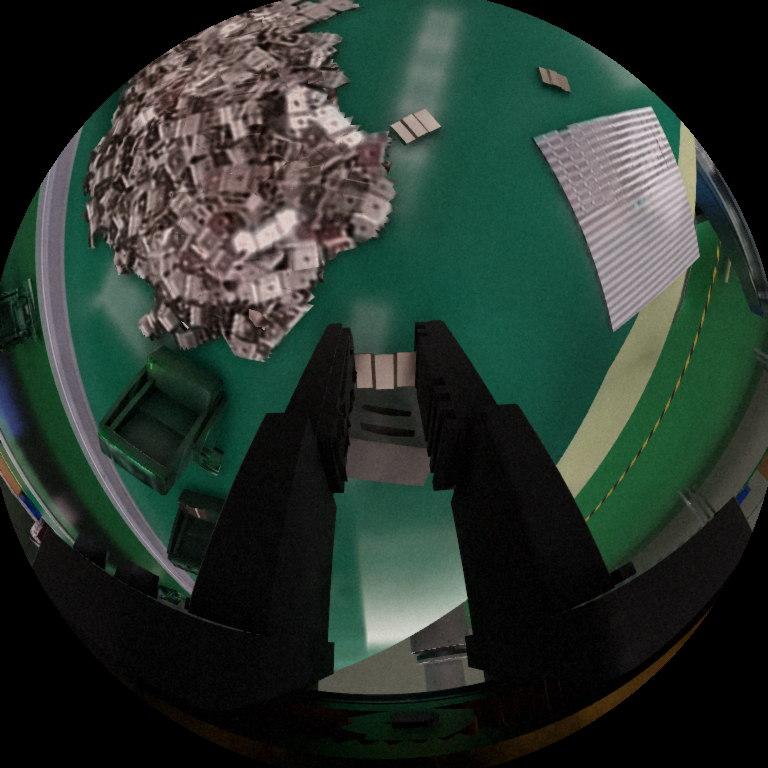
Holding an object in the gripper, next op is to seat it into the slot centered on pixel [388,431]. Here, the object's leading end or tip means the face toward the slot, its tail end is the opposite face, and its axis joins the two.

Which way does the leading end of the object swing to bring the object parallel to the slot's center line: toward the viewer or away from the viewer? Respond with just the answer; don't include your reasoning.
Toward
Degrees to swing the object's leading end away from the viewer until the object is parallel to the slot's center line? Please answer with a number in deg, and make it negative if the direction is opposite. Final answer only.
-8
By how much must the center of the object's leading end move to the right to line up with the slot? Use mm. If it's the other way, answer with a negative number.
3.5
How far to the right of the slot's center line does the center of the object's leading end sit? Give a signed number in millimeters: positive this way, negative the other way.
-3.5
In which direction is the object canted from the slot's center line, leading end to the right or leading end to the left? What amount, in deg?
12 degrees right
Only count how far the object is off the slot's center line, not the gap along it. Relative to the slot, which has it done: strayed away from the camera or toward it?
toward
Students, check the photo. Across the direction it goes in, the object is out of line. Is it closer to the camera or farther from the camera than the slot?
Closer
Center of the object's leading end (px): (387, 385)
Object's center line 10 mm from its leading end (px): (386, 352)
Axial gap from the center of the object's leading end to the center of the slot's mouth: 19.5 mm
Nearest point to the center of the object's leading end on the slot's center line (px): (402, 378)
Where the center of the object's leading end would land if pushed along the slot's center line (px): (374, 441)
